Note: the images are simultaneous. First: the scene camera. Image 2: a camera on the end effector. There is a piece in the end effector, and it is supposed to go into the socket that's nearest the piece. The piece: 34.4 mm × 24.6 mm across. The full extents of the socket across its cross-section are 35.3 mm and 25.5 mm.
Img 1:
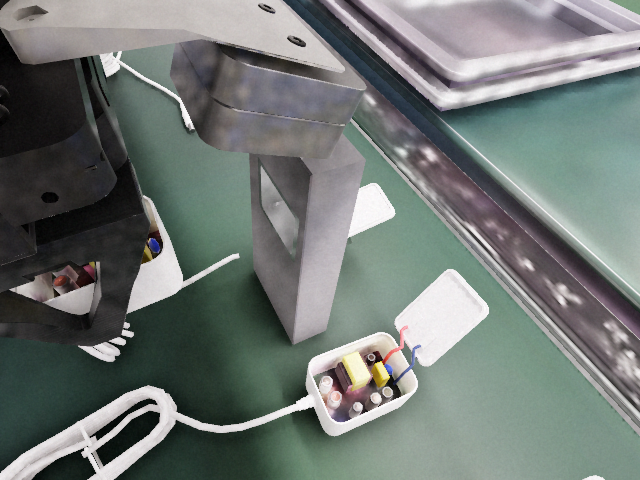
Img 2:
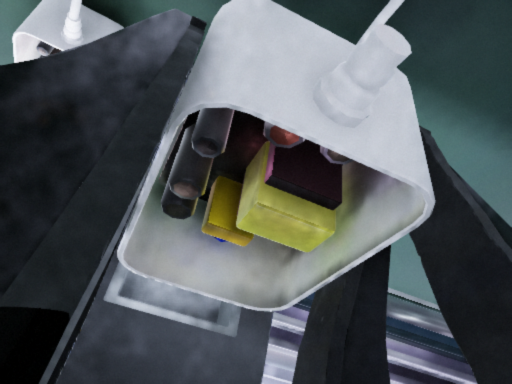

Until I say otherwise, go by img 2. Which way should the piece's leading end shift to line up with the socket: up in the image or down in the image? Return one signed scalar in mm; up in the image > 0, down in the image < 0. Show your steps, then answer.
Leading end at [209, 241], socket at [185, 272]
Gap along the axis ≈ 46.7 mm
Pushed straight in, it lands at [167, 288]
Its miss has a component of 17.3 px down in the image
Scale that way ≈ 3.17 px/mm
Offset = 17.3 / 3.17 = 5.5 mm
Final answer: 5.5
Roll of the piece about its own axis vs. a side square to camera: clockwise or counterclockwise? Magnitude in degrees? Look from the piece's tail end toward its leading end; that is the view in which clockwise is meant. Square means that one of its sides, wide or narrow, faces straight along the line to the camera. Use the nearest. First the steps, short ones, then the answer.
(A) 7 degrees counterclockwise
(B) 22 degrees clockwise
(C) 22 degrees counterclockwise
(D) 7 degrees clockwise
Across its leading end, its midline runs from [144, 219] to [269, 261]
Square to the camera, that would run from [156, 199] to [261, 282]
So it's rolled about 22° counterclockwise
Final answer: C
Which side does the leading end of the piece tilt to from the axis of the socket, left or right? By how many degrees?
left, 3 degrees
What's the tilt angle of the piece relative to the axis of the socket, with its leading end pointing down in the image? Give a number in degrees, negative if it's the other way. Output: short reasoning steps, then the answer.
Leading end at [209, 241]
50 mm back along its center line: [345, 68]
If it were straight, that would be at [333, 103]
The difference has a component of 43.4 px up in the image
At about 6.73 px/mm, that's 43.4 / 6.73 = 6.4 mm
Its tail end leans asin(6.4 / 50) = 7° that way, so its leading end points down in the image
Final answer: 7
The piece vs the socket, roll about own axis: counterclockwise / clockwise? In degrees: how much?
0 degrees
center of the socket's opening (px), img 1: [276, 211]
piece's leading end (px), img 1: [169, 240]
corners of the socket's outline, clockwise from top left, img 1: [260, 164], [295, 218], [292, 257], [261, 205]
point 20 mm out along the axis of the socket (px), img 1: [233, 224]
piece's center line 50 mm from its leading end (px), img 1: [30, 292]
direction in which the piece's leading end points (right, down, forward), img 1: [0.90, -0.37, 0.25]
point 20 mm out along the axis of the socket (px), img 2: [202, 254]
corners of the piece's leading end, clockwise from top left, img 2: [160, 174], [274, 217], [263, 313], [126, 272]
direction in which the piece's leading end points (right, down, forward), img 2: [-0.42, 0.51, 0.75]
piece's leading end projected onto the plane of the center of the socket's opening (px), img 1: [280, 207]
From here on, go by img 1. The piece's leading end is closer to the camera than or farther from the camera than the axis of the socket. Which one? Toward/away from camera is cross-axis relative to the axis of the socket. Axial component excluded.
closer
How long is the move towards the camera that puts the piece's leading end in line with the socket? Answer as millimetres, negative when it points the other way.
-7.5
